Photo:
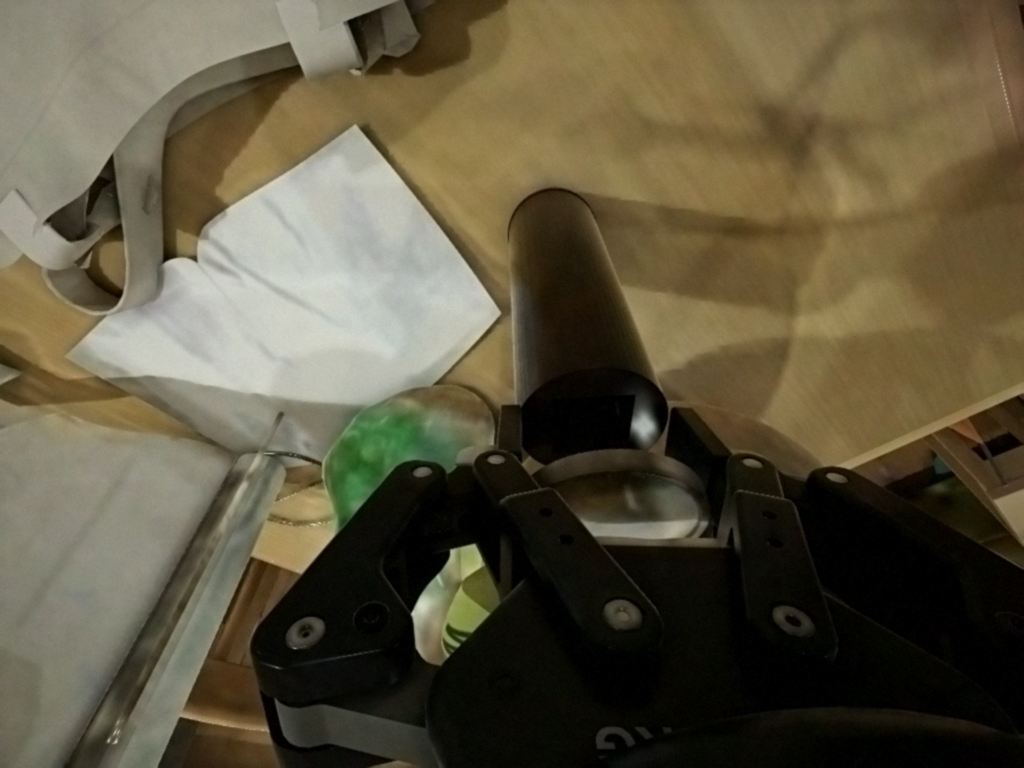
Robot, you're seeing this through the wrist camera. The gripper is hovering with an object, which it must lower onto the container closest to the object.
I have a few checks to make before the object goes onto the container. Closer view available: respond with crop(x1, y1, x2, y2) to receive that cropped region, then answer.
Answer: crop(440, 270, 780, 610)
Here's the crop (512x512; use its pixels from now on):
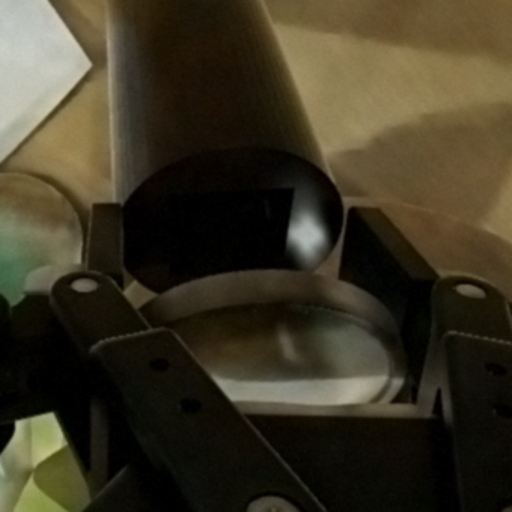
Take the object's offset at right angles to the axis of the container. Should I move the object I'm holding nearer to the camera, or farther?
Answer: I should move it farther.
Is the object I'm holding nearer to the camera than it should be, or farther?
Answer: It's nearer than it should be.
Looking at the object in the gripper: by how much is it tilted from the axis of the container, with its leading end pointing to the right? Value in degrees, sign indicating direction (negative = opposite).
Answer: 3.5
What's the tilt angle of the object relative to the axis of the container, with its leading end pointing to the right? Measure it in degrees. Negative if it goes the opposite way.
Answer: 3.5
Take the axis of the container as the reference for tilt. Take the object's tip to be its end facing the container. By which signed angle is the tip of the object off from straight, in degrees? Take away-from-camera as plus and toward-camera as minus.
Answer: -3.0°
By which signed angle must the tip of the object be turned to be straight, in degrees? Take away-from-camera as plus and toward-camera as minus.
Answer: +3.0°
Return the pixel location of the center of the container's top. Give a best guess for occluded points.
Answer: (228, 234)
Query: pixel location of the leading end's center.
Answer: (251, 353)
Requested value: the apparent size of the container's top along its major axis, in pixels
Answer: 232 px
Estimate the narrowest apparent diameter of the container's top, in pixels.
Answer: 157 px
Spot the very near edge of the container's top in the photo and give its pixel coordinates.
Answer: (210, 149)
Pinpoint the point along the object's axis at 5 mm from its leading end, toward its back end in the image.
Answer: (255, 376)
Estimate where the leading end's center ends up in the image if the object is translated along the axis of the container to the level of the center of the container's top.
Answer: (227, 232)
